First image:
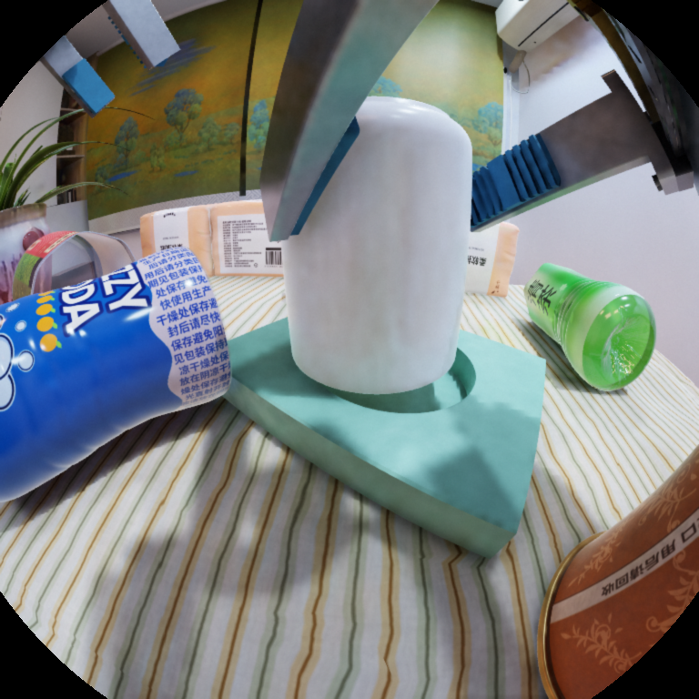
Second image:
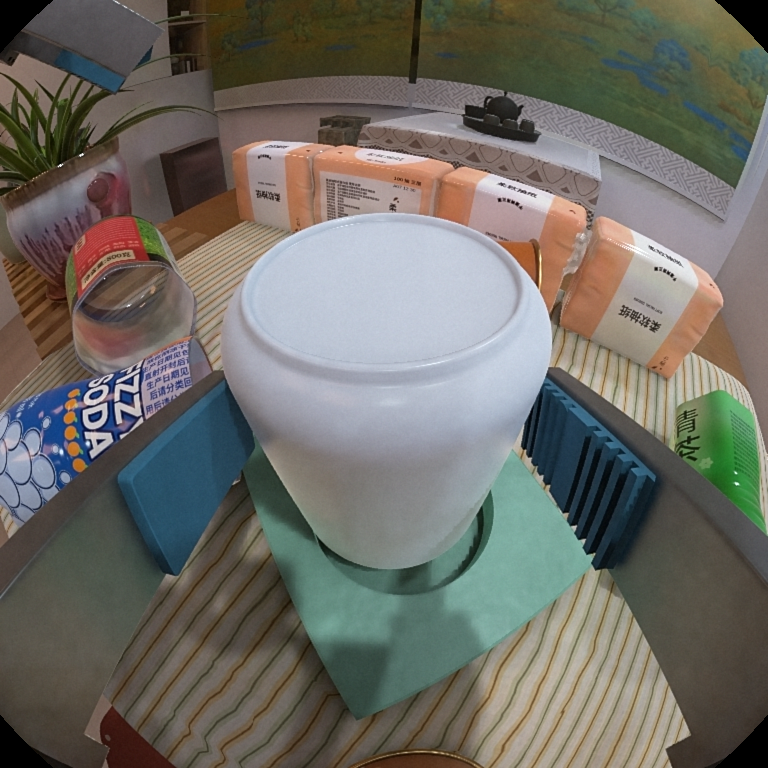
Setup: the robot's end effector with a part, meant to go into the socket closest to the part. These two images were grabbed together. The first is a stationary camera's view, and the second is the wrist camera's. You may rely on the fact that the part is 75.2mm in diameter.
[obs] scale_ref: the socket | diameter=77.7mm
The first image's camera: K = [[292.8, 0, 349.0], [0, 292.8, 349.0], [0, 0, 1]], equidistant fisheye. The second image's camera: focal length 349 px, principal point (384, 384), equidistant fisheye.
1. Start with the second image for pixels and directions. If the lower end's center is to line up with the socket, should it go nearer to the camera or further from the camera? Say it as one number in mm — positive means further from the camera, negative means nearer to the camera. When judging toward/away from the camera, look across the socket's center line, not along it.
-7

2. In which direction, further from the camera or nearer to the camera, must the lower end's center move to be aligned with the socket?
nearer

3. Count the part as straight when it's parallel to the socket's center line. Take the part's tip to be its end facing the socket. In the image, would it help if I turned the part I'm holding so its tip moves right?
No

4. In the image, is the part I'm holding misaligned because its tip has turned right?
Yes

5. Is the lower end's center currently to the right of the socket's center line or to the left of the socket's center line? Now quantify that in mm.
left, 8 mm

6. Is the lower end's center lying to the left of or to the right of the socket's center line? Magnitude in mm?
left, 8 mm
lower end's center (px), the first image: (373, 344)
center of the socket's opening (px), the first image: (393, 357)
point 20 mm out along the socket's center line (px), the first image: (398, 316)
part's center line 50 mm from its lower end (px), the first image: (375, 234)
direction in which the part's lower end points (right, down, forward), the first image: [0.02, 0.87, 0.50]
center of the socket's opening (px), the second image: (403, 502)
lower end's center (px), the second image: (390, 480)
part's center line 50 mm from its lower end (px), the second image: (388, 408)
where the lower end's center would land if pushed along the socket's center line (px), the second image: (389, 483)
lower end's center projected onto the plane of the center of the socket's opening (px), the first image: (373, 351)

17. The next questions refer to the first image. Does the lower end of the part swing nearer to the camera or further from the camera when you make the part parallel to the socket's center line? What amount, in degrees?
nearer, 2°

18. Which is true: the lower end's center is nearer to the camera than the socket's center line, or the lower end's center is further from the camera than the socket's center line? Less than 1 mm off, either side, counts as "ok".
further

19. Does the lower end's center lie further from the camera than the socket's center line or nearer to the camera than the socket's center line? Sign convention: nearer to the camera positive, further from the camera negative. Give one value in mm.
-3

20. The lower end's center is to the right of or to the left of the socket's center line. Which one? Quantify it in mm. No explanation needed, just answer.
left, 10 mm
